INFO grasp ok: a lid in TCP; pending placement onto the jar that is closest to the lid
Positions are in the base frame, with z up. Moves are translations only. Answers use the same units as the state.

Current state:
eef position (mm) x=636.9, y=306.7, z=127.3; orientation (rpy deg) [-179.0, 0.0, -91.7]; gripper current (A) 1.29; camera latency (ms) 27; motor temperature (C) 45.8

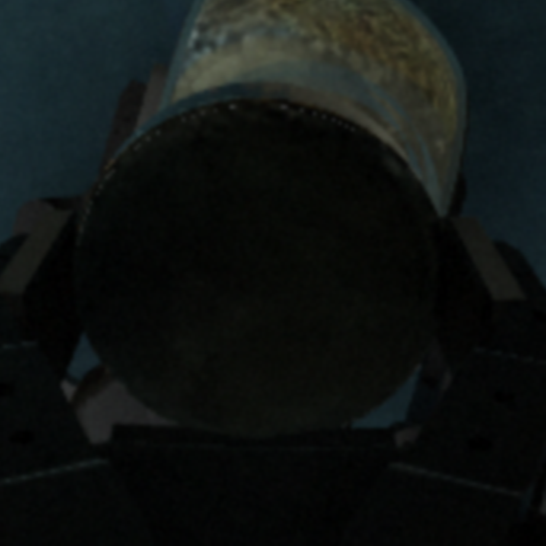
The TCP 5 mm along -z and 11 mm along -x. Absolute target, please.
x=625.9, y=306.7, z=122.3
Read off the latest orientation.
[-179.0, 0.0, -91.7]
